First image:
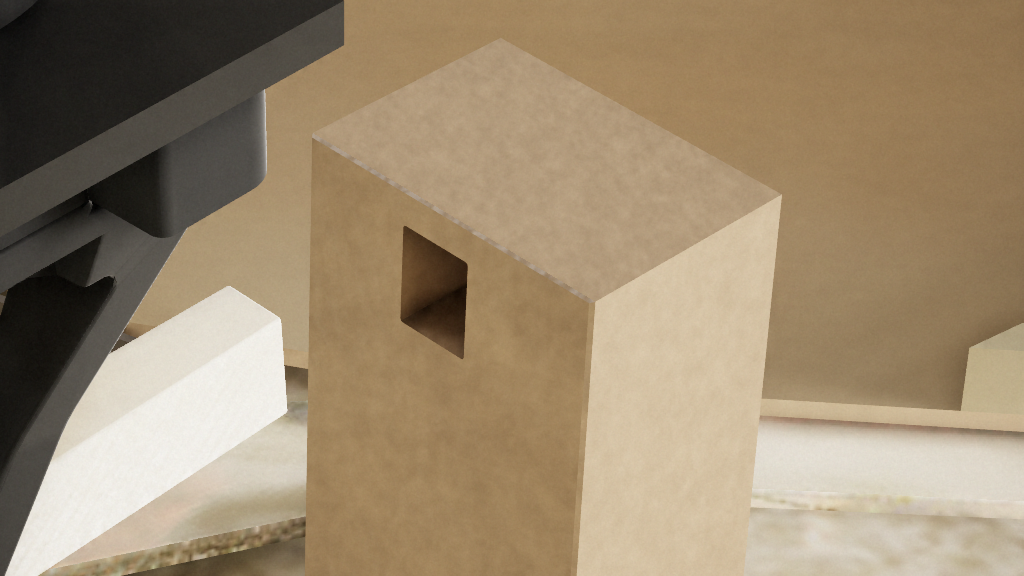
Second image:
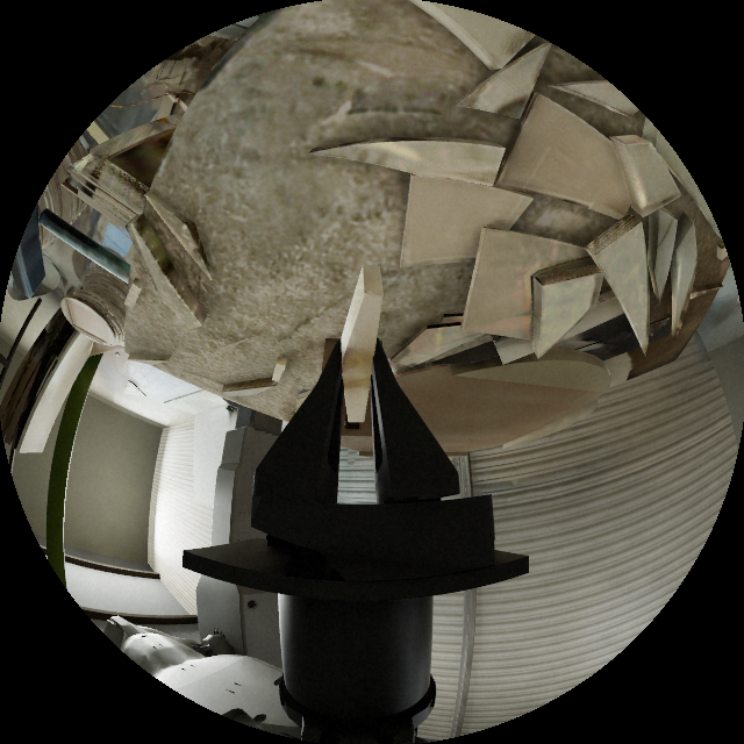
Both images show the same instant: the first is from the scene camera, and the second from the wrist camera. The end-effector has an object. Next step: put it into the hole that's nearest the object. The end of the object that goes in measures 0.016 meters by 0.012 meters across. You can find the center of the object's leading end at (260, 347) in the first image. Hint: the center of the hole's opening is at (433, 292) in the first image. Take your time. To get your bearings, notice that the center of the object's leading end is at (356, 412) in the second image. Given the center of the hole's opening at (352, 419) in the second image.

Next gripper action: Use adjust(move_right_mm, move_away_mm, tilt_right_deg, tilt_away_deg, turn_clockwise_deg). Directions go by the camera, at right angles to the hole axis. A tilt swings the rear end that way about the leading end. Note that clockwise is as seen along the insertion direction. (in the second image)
adjust(-2.1, 4.9, 1, -2, 3)

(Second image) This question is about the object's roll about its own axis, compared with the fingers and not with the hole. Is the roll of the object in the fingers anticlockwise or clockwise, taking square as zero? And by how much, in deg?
anticlockwise, 2 degrees
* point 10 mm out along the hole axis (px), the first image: (382, 320)
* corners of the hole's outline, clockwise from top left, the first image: (403, 224), (467, 263), (463, 360), (400, 320)
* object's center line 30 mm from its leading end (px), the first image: (94, 447)
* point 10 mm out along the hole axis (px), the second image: (352, 415)
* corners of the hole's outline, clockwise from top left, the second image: (345, 409), (360, 410), (360, 429), (344, 428)
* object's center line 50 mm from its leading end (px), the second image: (357, 376)
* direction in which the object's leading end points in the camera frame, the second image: [-0.07, 0.51, 0.86]
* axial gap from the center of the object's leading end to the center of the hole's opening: 31.3 mm
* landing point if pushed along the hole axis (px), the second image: (355, 425)
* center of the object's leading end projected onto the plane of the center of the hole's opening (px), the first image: (424, 257)

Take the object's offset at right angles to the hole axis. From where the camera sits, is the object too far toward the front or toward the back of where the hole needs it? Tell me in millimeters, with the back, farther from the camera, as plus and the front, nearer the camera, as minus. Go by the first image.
-2.2 mm

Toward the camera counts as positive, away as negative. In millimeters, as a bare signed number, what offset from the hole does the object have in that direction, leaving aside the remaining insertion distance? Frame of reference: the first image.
2.2

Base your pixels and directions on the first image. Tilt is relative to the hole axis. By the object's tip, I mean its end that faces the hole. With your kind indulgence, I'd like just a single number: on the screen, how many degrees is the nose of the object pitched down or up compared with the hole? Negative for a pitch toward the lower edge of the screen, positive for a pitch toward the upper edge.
+2°

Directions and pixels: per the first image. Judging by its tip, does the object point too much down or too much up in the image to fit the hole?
up
